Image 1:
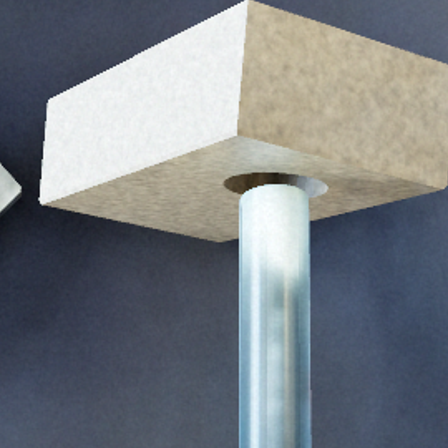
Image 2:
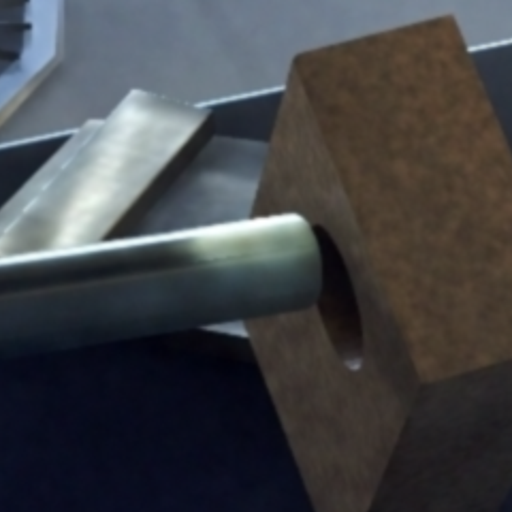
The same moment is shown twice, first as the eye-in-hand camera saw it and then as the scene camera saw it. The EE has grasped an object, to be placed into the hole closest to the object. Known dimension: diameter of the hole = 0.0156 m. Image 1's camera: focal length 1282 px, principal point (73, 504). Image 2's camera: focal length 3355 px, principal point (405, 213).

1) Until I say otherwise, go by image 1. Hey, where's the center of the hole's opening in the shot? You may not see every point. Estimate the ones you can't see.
(275, 186)
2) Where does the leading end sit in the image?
(274, 197)
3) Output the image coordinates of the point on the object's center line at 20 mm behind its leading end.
(274, 328)
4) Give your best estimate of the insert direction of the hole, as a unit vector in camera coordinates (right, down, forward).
[0.09, -1.00, 0.00]
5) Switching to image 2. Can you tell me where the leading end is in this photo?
(303, 261)
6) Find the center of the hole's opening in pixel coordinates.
(334, 297)
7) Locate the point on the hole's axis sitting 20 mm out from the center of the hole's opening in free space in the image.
(152, 348)
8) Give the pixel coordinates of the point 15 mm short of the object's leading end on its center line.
(168, 282)
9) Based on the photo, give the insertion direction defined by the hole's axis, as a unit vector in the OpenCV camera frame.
[0.92, -0.26, 0.29]
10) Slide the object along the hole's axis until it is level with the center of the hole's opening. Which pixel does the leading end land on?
(330, 253)
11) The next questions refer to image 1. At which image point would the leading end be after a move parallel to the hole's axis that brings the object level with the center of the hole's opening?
(275, 177)
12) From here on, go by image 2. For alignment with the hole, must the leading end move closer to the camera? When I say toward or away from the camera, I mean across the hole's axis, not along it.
No
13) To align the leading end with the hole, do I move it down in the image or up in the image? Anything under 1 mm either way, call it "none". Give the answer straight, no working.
Down
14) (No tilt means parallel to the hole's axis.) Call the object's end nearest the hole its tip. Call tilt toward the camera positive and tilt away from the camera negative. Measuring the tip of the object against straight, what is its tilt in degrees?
-10°
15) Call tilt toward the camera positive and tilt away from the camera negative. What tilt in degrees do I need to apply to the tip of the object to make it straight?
+10°
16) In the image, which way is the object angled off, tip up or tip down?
Tip down
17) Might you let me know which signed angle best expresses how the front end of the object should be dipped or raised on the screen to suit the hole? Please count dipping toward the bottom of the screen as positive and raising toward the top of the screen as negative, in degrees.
-6°
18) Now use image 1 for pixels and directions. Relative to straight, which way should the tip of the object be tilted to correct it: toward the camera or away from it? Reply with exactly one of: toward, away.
toward
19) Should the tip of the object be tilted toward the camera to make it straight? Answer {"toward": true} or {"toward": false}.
{"toward": true}
